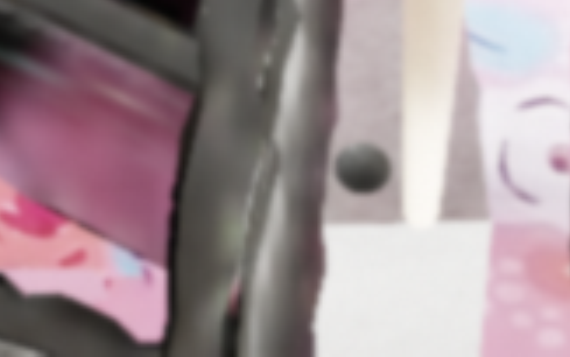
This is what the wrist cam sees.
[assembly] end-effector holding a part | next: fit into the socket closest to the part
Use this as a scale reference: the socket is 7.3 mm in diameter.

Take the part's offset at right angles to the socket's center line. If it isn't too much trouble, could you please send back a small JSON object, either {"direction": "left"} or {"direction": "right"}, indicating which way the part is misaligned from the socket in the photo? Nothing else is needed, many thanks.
{"direction": "right"}

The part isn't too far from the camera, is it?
No, it isn't.

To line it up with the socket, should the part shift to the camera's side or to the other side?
the other side

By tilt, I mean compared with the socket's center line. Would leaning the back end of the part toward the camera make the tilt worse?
Yes
